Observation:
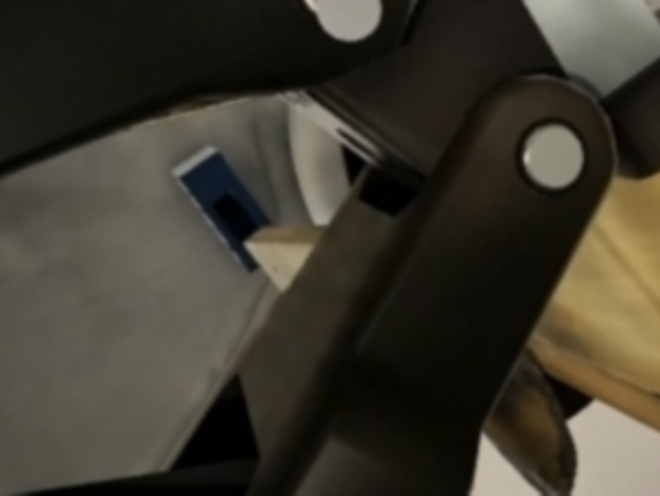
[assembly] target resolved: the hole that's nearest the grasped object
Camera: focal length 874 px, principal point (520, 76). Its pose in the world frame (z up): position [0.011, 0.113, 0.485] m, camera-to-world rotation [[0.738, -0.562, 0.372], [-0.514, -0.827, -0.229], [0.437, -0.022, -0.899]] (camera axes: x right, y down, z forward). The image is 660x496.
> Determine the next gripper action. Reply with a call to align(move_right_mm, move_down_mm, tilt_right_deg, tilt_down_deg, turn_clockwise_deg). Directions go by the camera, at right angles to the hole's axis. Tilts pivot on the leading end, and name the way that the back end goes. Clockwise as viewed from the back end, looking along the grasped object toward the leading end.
align(5.4, 1.0, -4, 9, 1)
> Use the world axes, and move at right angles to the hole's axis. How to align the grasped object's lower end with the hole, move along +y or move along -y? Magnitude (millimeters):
-y, 3.9 mm
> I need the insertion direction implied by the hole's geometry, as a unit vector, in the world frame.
[0.00, 0.00, -1.00]
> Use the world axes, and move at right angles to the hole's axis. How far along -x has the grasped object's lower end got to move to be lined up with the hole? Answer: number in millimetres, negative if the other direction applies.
-3.9
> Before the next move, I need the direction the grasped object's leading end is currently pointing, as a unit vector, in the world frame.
[-0.14, -0.10, -0.98]
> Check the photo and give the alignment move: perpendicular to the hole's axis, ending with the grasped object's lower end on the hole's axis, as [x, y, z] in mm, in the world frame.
[3.9, -3.9, 0.0]
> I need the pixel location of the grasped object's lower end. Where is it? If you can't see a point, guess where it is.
(272, 260)
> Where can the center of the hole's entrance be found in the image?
(237, 219)
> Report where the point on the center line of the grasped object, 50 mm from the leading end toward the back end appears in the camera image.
(312, 260)
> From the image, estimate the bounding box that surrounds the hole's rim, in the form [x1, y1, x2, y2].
[210, 190, 264, 249]
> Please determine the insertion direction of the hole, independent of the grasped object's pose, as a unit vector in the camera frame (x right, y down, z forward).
[-0.44, 0.02, 0.90]
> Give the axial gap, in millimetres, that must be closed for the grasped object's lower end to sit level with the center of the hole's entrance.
Hard to tell from nearly end-on: probably 84 to 130 mm. A look from the side would settle it.
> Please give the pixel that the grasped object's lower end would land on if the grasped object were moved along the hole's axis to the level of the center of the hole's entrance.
(226, 218)
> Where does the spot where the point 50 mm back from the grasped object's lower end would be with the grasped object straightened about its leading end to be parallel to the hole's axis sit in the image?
(301, 288)
